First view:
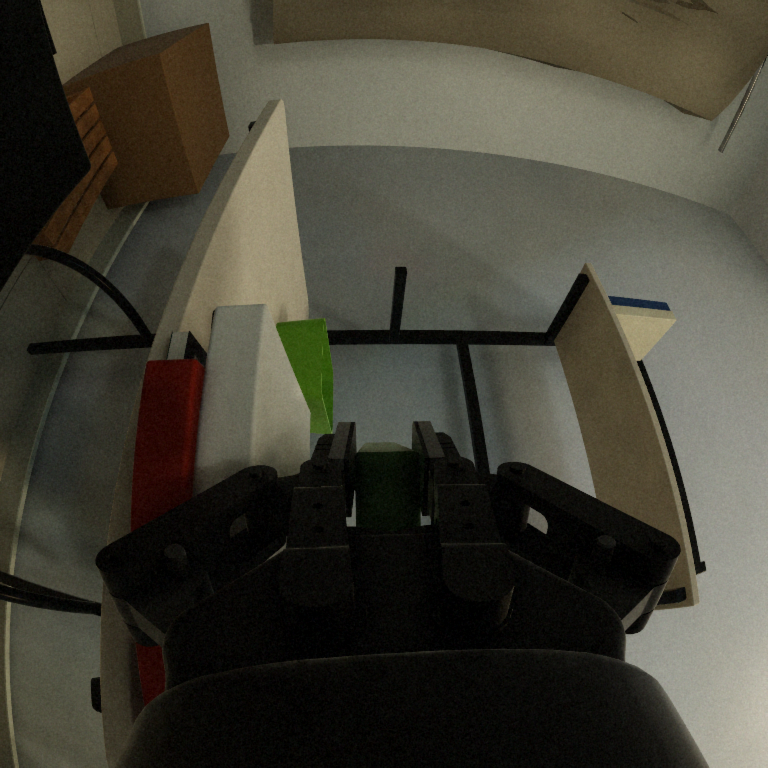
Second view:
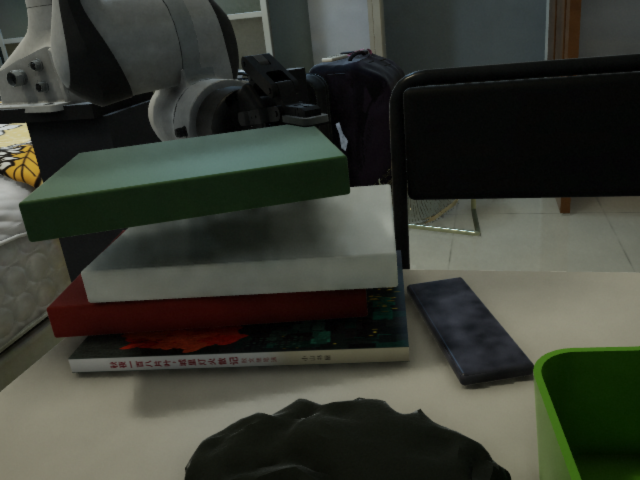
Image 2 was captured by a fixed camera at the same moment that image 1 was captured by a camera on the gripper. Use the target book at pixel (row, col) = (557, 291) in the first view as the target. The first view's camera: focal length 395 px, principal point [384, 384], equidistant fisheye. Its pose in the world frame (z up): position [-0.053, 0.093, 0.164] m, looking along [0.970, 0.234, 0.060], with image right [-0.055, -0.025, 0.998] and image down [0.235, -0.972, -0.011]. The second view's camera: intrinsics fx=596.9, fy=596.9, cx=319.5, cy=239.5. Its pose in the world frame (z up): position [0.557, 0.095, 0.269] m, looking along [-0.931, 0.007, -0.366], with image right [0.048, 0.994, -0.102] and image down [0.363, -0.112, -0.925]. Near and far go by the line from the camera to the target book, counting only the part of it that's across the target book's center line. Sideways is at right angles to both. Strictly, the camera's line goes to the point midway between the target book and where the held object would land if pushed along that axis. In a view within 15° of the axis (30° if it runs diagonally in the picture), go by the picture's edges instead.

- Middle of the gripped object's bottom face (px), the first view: [364, 603]
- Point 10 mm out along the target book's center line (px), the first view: [311, 557]
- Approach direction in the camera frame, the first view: [-1.00, 0.01, -0.06]
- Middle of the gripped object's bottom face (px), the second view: [199, 187]
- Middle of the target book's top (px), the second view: [254, 222]
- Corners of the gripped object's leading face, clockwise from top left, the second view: [85, 182], [314, 149], [351, 194], [28, 243]
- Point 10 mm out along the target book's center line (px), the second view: [252, 209]
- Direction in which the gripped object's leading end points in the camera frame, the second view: [0.11, 0.93, 0.34]
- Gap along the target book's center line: 35.7 mm
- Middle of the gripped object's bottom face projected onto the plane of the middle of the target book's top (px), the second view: [208, 236]
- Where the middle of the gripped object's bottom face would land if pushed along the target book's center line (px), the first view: [300, 603]
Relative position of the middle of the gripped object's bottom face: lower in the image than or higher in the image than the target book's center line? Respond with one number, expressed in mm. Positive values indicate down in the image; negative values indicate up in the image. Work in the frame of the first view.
+25.0
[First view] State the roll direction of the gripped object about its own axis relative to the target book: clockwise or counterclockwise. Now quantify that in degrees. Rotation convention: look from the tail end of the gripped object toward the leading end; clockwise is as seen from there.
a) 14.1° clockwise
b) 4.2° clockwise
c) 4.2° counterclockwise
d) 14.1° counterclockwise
d
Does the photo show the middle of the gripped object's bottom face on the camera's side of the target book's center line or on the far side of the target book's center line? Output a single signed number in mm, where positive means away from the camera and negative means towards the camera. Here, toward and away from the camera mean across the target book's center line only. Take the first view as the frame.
+27.4
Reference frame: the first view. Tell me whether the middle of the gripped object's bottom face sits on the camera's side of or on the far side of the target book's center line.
Far side
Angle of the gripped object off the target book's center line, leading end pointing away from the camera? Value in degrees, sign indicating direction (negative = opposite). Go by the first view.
+1.5
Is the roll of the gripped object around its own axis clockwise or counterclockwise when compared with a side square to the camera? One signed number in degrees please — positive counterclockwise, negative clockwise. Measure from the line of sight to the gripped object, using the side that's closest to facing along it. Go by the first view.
+24.7
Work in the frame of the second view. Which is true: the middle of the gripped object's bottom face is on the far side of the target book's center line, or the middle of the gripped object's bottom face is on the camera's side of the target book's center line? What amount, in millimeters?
Camera's side, 15.2 mm
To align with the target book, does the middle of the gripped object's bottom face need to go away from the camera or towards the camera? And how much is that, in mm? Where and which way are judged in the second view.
Away, 15.2 mm
